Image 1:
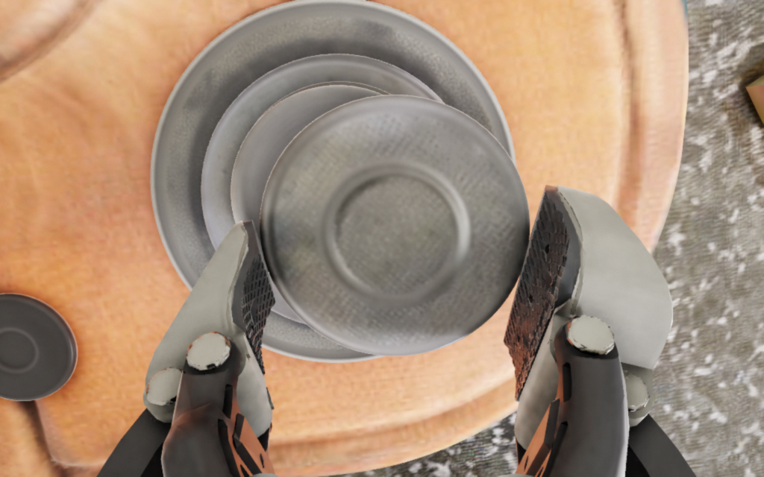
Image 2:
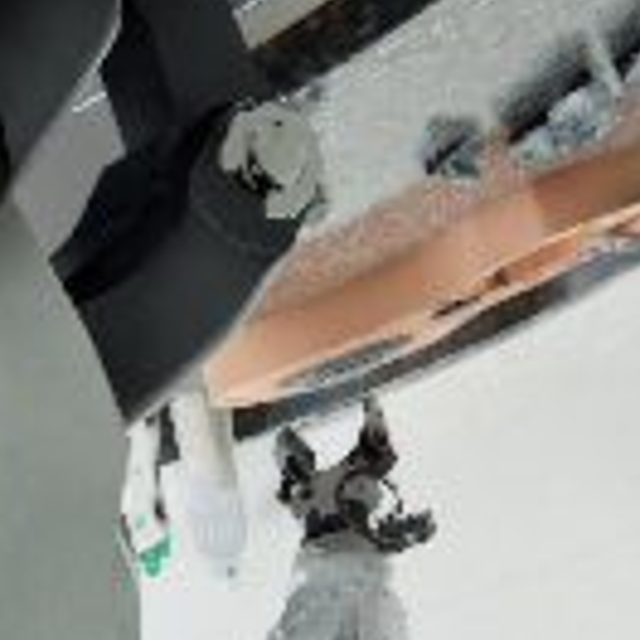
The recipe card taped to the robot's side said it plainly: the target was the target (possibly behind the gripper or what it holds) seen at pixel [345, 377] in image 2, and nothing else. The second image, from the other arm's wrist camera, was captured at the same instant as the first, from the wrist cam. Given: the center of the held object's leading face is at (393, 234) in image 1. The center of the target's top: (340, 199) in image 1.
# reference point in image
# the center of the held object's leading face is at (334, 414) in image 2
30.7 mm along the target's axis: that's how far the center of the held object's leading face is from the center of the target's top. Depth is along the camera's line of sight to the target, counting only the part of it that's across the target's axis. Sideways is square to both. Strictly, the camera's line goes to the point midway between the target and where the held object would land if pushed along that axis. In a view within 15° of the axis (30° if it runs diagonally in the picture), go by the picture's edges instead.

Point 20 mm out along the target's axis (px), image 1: (338, 208)
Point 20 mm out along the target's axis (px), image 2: (350, 397)
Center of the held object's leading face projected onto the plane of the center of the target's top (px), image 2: (327, 384)
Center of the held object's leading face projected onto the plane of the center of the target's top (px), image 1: (387, 216)
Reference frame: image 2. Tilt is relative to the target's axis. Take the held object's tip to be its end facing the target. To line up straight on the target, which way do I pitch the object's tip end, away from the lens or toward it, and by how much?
Toward the lens, 5°
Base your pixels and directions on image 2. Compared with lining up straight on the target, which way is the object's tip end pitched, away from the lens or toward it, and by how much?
Away from the lens, 5°
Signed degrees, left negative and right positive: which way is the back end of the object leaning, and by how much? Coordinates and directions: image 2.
+3°
